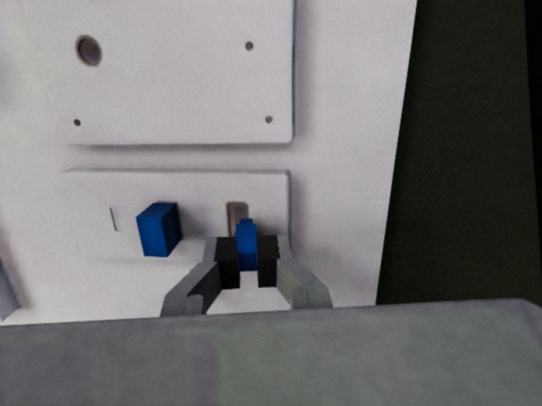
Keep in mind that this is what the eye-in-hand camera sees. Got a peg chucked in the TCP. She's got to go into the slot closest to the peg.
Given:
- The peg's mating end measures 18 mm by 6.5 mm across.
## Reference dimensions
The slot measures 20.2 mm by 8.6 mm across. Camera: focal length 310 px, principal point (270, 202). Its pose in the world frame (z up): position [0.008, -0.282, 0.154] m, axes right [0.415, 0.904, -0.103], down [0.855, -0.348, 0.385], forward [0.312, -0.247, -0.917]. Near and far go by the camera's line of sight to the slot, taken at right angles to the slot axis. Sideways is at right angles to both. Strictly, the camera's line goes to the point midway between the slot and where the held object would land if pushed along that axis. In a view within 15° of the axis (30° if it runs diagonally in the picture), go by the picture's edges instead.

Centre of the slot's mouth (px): (237, 222)
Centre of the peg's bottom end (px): (247, 234)
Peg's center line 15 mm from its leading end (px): (247, 249)
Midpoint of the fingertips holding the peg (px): (248, 244)
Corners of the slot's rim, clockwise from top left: (228, 204), (245, 204), (247, 240), (231, 240)
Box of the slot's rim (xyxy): [228, 204, 247, 240]
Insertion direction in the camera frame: [0.10, -0.38, 0.92]
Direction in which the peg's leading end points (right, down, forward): [-0.07, -0.38, 0.92]
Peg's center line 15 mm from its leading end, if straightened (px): (241, 249)
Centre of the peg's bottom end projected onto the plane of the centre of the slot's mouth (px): (247, 232)
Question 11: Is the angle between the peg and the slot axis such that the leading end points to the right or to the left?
Left
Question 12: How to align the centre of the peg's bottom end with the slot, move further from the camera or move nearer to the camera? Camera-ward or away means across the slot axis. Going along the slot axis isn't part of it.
Nearer
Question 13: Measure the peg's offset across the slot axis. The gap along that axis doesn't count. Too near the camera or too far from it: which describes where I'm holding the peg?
Too far from it.
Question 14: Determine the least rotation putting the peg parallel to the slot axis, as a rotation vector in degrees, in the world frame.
[9, -4, 0]
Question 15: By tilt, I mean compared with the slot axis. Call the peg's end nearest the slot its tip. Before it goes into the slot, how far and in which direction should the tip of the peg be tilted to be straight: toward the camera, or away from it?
3.8° toward the camera
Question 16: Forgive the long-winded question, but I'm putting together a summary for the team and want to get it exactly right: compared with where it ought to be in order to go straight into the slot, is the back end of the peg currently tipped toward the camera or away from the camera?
Toward
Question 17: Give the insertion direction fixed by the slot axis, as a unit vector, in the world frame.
[0.00, 0.00, -1.00]
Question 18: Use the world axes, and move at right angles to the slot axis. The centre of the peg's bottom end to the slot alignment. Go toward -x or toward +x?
-x
